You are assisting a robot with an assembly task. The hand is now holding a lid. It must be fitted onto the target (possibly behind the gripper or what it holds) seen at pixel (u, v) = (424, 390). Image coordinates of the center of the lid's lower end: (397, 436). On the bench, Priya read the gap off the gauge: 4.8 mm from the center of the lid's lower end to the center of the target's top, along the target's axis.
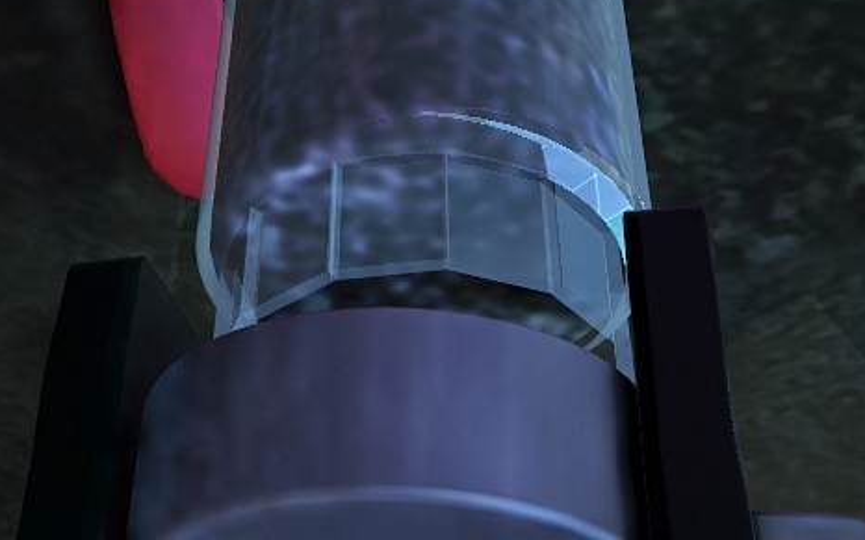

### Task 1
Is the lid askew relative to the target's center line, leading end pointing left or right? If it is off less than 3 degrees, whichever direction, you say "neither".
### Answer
neither
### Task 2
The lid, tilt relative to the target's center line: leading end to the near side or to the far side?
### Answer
Near side
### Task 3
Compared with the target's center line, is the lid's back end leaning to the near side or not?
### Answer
No
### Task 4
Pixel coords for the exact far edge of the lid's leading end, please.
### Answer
(399, 538)
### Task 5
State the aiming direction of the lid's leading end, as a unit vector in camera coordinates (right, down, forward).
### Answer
[0.04, -0.78, 0.62]
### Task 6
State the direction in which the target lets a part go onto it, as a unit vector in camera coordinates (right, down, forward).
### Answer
[0.03, -0.72, 0.69]
